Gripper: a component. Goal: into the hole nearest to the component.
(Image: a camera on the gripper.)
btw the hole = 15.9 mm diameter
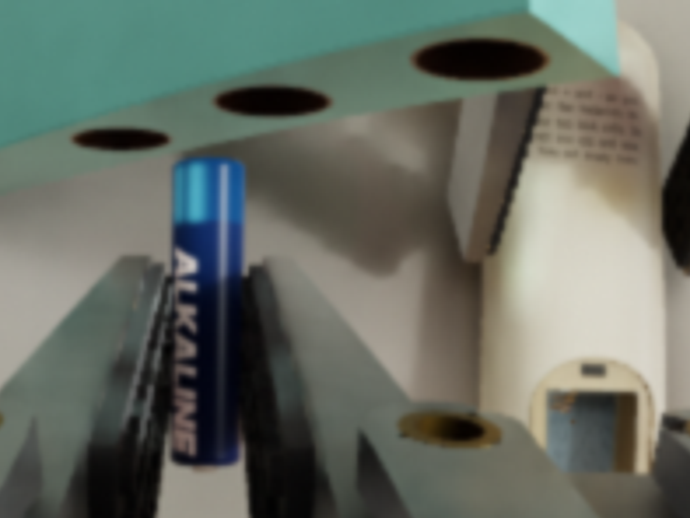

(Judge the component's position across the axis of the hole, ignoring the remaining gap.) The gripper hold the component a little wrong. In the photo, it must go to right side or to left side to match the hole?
Right side

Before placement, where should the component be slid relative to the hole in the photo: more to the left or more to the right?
It should be slid more to the right.
